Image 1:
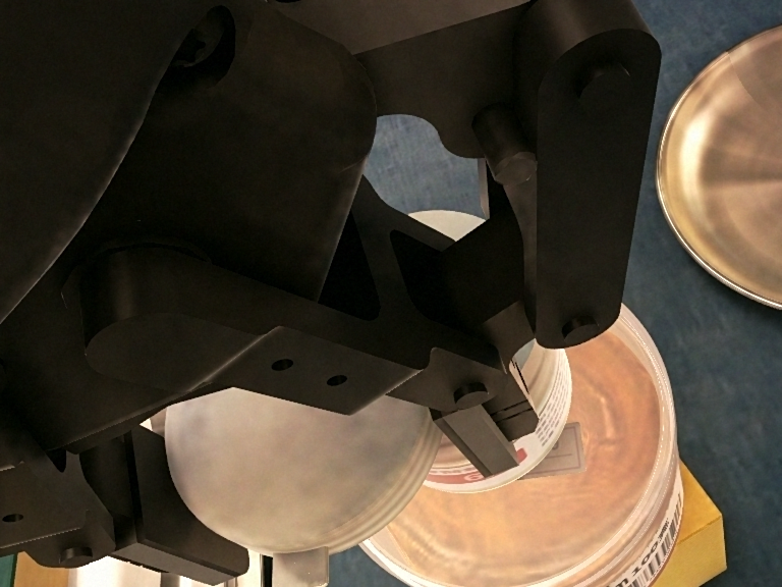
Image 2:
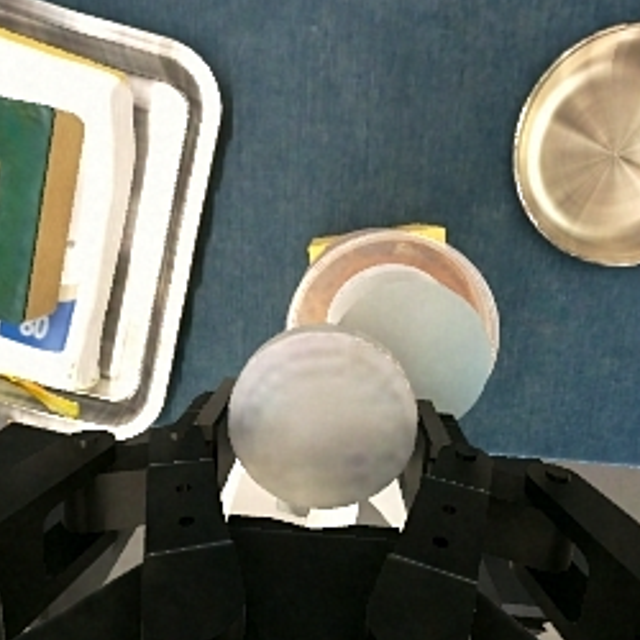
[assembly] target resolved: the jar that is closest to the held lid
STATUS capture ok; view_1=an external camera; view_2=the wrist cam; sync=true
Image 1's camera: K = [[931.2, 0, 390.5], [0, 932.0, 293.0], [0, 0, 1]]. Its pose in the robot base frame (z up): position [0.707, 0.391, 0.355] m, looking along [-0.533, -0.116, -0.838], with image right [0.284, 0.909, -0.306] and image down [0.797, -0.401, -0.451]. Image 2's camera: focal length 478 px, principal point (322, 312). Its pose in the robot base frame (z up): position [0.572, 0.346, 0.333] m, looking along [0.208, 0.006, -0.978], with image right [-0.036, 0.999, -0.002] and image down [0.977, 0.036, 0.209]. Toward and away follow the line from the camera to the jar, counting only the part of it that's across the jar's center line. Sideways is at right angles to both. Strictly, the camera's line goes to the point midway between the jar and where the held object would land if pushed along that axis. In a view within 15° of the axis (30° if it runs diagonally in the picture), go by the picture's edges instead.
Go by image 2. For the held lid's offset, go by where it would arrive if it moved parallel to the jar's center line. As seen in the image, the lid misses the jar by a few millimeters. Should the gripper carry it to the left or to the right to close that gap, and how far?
To the right, 28 mm
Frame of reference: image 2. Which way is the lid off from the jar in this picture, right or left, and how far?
Left, 28 mm
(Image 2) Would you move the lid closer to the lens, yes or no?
Yes
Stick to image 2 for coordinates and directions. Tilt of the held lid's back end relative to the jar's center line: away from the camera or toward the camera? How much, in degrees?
1 degree toward
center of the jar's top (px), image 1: (418, 315)
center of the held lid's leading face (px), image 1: (313, 418)
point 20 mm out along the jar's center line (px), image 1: (386, 266)
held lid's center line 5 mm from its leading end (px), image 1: (302, 409)
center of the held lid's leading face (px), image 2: (323, 409)
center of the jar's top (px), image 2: (409, 361)
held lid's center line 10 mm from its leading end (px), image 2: (322, 424)
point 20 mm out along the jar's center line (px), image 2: (423, 386)
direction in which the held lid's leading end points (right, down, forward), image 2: [0.03, -0.20, 0.98]
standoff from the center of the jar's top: 4 mm
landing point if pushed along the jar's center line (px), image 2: (323, 403)
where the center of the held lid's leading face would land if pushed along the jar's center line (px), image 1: (322, 426)
